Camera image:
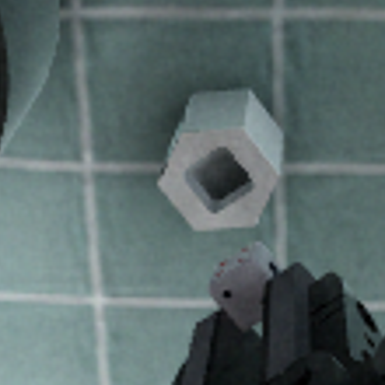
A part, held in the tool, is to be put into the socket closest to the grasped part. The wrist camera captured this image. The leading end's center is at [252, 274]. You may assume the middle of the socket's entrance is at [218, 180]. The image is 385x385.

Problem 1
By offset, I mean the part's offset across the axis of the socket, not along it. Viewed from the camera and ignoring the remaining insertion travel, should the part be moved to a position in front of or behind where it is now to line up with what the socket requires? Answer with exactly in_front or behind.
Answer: in_front
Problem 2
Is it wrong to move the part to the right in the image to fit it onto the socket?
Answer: Yes
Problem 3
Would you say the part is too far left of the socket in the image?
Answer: No
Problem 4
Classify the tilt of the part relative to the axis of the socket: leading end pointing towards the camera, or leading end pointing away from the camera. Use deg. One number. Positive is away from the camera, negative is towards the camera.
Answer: 5
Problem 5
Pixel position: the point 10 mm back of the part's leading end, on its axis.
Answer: [247, 295]
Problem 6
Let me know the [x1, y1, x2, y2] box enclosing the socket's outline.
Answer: [178, 143, 257, 216]
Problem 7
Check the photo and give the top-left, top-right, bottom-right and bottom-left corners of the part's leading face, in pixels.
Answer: [211, 265], [260, 235], [294, 282], [246, 311]
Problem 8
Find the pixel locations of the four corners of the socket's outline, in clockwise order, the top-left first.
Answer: [178, 173], [224, 143], [257, 186], [212, 216]
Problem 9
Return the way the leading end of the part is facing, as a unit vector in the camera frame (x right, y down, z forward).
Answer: [0.03, -0.19, 0.98]
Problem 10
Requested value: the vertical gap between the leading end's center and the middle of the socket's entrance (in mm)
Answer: 28 mm
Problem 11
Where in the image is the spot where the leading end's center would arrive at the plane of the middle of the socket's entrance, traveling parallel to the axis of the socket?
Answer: [258, 212]
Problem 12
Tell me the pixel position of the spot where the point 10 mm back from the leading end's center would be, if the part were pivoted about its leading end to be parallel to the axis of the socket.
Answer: [250, 300]
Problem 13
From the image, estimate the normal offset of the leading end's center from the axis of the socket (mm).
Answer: 11 mm
